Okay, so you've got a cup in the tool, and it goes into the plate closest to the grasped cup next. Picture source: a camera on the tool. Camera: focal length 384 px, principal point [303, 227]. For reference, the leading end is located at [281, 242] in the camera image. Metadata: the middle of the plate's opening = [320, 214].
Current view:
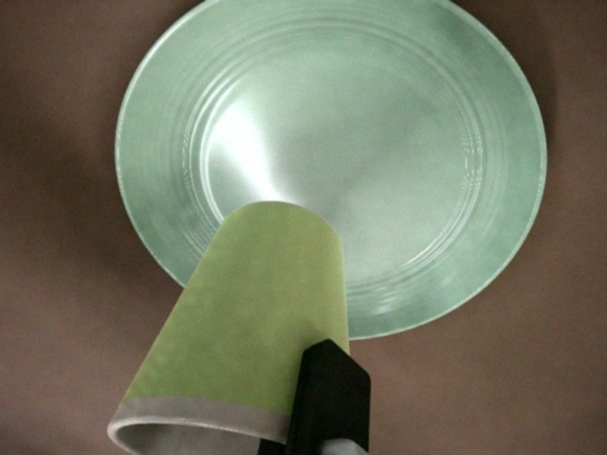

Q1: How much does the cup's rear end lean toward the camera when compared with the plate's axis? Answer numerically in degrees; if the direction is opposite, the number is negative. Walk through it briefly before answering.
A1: If it were straight, the cup would be seen about 41° from end-on
It's seen about 51° from end-on
Its rear end leans 51 - 41 = 10° away from the camera, so its leading end points toward the camera
Final answer: -10
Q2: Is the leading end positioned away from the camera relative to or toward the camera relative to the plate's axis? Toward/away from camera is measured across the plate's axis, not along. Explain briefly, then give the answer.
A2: Leading end at [281, 242], plate at [320, 214]
Gap along the axis ≈ 16.8 mm
Pushed straight in, it lands at [286, 221]
Its miss has a component of 12.2 px away from the camera
Scale that way ≈ 1.63 px/mm
Offset = 12.2 / 1.63 = 7.5 mm
Final answer: away
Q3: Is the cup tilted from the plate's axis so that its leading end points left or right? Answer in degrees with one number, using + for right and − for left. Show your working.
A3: Leading end at [281, 242]
50 mm back along its center line: [258, 342]
If it were straight, that would be at [262, 330]
The difference has a component of 2.8 px left
At about 2.71 px/mm, that's 2.8 / 2.71 = 1.0 mm
Its rear end leans asin(1.0 / 50) = 1° that way, so its leading end points right
Final answer: 1
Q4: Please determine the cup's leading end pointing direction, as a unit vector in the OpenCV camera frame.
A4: [0.13, -0.73, 0.67]
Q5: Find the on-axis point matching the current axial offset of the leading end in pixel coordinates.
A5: [317, 235]
